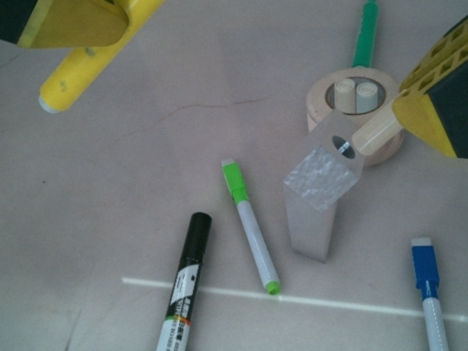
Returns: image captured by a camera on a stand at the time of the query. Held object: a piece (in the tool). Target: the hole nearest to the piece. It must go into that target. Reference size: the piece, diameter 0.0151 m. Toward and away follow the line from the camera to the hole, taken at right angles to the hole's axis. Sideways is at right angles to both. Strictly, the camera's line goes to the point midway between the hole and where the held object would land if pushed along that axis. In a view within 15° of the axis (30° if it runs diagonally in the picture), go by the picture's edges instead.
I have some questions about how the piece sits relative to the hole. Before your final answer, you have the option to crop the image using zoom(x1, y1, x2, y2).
zoom(300, 100, 410, 210)
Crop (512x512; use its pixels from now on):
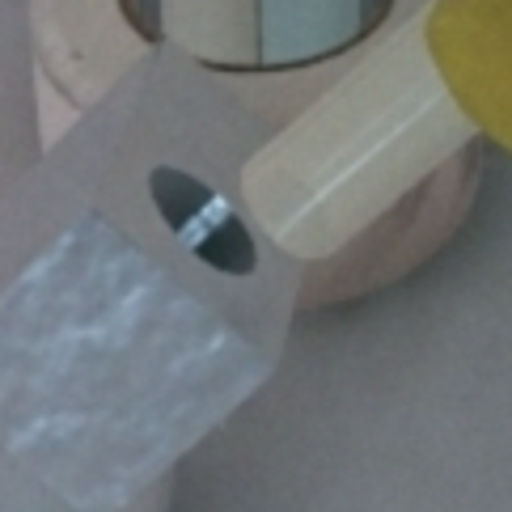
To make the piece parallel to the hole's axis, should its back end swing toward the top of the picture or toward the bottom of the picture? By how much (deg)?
Up, 2 degrees
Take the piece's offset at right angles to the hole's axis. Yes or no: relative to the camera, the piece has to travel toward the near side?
Yes
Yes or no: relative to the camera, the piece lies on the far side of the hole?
Yes
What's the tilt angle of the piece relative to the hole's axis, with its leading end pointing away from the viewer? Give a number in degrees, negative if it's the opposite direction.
11
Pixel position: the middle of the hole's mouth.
(203, 220)
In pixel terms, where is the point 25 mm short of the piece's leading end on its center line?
(429, 87)
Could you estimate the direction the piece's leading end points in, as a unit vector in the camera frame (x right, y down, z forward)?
[-0.49, 0.52, 0.70]
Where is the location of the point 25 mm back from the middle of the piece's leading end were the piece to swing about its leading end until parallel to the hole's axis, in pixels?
(438, 70)
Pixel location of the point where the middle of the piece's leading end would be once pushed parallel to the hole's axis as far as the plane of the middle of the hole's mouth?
(246, 248)
